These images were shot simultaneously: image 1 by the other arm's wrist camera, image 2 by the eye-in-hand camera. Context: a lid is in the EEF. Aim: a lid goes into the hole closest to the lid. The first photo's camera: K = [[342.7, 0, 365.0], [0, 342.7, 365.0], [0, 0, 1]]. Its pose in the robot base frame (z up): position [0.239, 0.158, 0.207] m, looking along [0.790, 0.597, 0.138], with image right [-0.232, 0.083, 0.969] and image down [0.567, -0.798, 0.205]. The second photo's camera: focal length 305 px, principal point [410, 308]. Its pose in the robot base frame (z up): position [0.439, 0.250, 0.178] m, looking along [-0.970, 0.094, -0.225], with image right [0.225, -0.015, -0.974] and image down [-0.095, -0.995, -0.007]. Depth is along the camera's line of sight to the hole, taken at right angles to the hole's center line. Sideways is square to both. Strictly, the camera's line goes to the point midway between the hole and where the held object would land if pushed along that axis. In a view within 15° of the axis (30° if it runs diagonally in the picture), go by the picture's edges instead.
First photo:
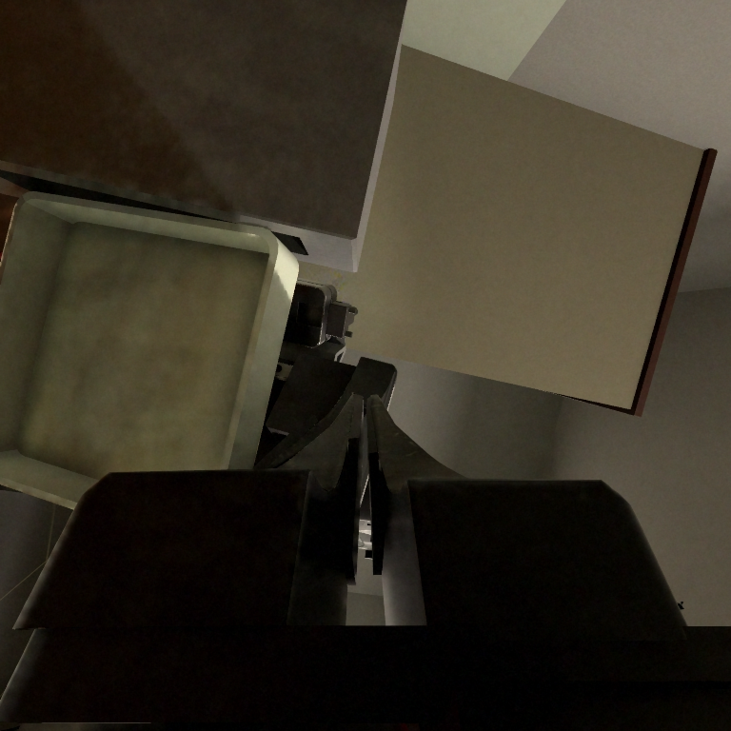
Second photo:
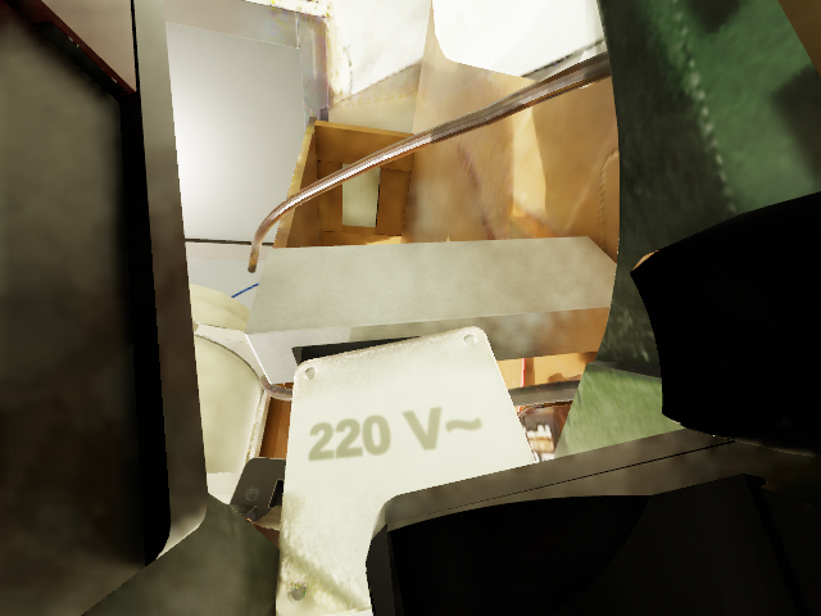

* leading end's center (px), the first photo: [162, 222]
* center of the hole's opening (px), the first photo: [158, 214]
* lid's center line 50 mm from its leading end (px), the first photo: [121, 395]
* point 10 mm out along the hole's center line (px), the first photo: [151, 250]
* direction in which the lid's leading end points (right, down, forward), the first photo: [0.22, -0.98, 0.02]
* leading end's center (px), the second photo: [391, 351]
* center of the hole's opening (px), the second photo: [392, 351]
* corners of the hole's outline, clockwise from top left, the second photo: [290, 347], [485, 330], [476, 354], [299, 371]
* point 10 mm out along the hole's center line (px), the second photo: [394, 370]
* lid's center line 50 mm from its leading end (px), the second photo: [409, 478]
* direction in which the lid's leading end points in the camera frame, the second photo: [-0.16, -0.75, 0.64]
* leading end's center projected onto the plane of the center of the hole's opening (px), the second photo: [391, 349]
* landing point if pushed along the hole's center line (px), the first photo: [163, 217]
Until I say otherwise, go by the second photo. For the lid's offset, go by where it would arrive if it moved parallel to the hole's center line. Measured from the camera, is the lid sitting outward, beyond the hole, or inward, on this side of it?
Inward
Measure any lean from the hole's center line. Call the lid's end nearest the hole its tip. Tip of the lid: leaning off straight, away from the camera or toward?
Toward
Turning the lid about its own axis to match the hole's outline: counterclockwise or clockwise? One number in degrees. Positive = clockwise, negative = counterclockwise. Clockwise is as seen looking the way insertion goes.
11
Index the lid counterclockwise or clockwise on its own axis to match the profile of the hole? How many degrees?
clockwise, 11°
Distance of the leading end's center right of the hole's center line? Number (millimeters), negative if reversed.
-0.4
